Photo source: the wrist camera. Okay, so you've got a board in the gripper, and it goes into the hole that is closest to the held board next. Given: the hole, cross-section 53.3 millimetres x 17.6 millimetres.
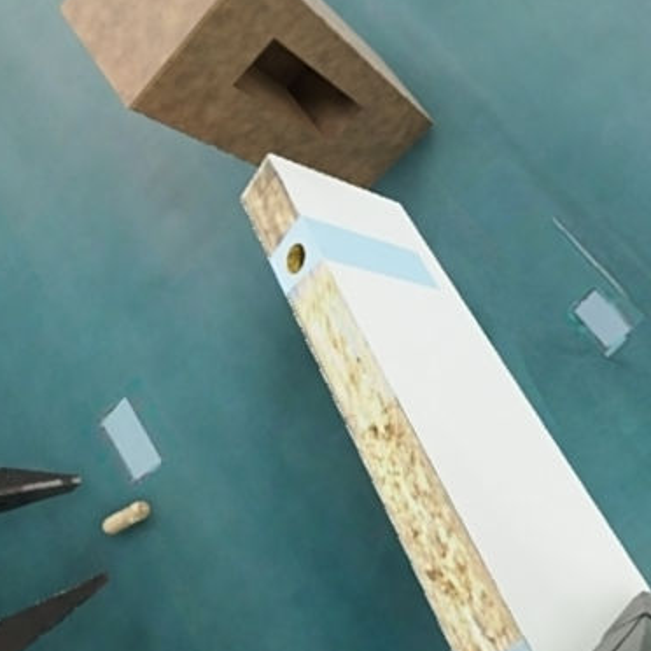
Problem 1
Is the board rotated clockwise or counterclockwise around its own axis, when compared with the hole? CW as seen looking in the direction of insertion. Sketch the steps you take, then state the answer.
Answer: Across its leading end, its midline runs from (312, 220) to (340, 181)
Matched to the hole, that would run from (308, 219) to (344, 183)
So it's rolled about 12° counterclockwise
=> counterclockwise

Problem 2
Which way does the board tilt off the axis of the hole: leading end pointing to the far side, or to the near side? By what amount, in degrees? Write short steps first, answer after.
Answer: If it were straight, the board would be seen about 61° from end-on
It's seen about 45° from end-on
Its rear end leans 61 - 45 = 16° to the near side, so its leading end points to the far side
=> far side, 16°

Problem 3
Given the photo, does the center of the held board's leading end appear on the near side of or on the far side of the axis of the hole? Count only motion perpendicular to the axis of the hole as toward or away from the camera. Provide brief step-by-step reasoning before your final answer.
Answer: Leading end at (326, 201), hole at (305, 98)
Gap along the axis ≈ 28.4 mm
Pushed straight in, it lands at (278, 137)
Its miss has a component of 14.0 px to the far side
Scale that way ≈ 2.0 px/mm
Offset = 14.0 / 2.0 = 7.0 mm
=> far side

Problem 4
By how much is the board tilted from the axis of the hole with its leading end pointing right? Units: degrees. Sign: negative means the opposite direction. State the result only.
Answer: 5

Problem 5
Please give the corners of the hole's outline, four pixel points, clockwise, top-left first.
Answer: (273, 37), (364, 108), (329, 144), (232, 85)

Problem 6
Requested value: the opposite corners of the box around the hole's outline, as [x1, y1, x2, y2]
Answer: [232, 37, 364, 144]

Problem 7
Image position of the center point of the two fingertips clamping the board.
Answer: (610, 624)

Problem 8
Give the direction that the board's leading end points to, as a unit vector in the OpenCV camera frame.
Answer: [-0.44, -0.75, 0.49]

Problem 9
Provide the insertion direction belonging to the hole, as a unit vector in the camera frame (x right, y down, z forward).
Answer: [-0.58, -0.78, 0.24]

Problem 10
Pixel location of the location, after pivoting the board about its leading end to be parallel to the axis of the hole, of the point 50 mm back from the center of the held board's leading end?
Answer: (418, 324)
